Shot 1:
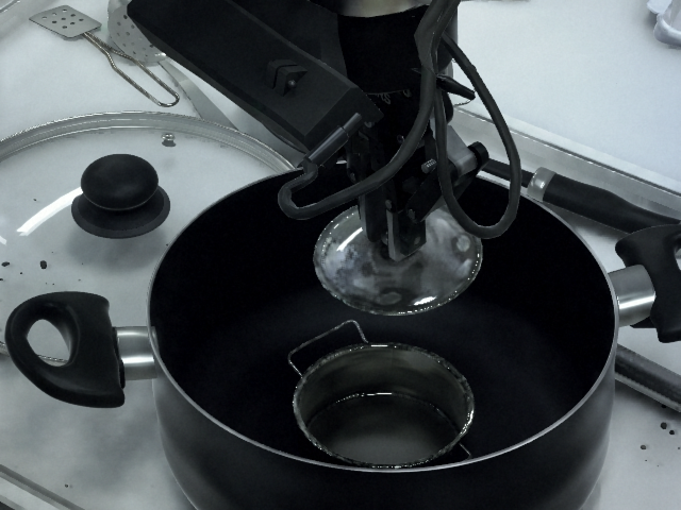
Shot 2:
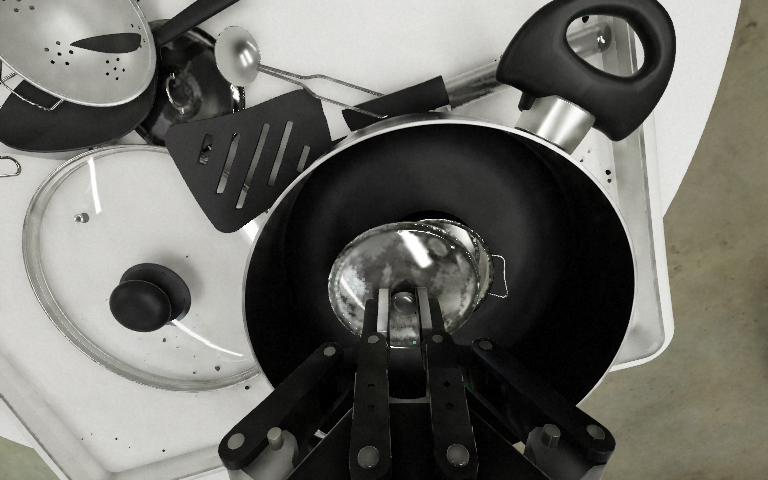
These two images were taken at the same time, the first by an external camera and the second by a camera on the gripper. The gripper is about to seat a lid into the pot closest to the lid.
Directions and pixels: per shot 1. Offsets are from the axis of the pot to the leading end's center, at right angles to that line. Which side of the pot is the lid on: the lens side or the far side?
the far side
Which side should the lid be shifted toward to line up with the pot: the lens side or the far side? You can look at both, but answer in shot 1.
the lens side
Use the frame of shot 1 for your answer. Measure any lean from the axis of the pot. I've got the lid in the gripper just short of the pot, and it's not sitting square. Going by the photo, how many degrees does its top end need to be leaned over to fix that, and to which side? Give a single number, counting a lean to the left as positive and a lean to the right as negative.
-4.3°
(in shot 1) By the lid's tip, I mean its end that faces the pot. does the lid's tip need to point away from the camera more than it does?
no
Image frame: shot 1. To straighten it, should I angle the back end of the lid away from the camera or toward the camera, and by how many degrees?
Away from the camera, 4.5 degrees
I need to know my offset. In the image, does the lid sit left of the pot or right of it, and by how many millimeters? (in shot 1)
Right of it, 7.3 mm
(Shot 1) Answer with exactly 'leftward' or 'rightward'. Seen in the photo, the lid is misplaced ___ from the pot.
rightward
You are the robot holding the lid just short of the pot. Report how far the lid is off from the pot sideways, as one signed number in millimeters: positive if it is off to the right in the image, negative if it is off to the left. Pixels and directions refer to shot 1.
+7.3 mm
